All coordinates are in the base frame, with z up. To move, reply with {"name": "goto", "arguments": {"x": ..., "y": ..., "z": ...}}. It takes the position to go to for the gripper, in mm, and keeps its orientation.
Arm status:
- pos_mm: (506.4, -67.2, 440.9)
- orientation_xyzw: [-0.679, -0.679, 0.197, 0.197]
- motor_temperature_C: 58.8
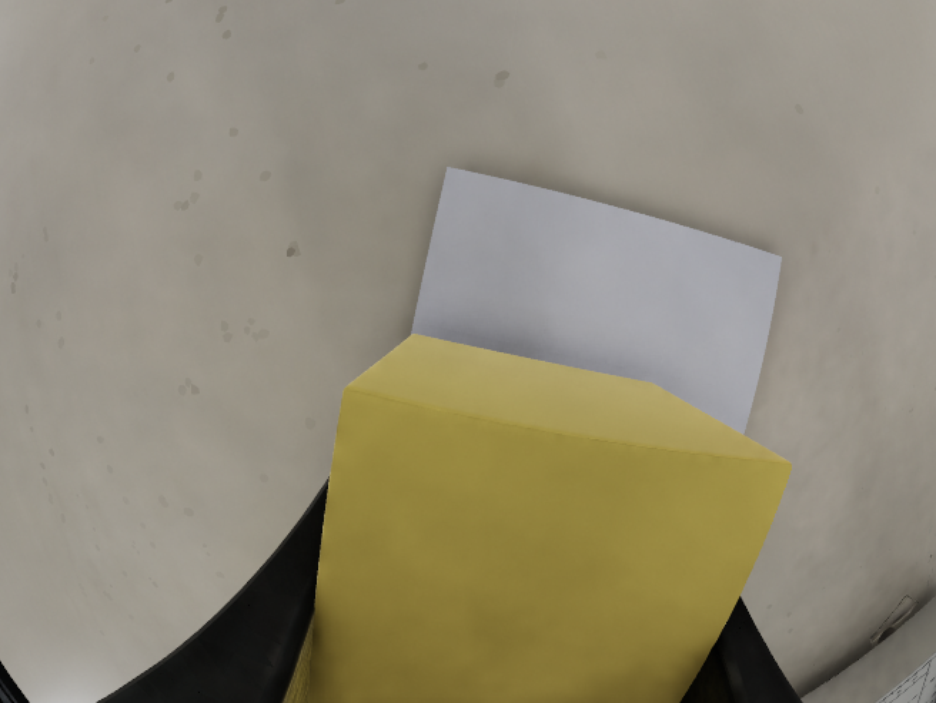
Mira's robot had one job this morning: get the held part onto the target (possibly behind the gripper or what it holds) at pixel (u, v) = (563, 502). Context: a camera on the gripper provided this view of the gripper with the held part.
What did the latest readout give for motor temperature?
58.8 C

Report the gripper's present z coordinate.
440.9
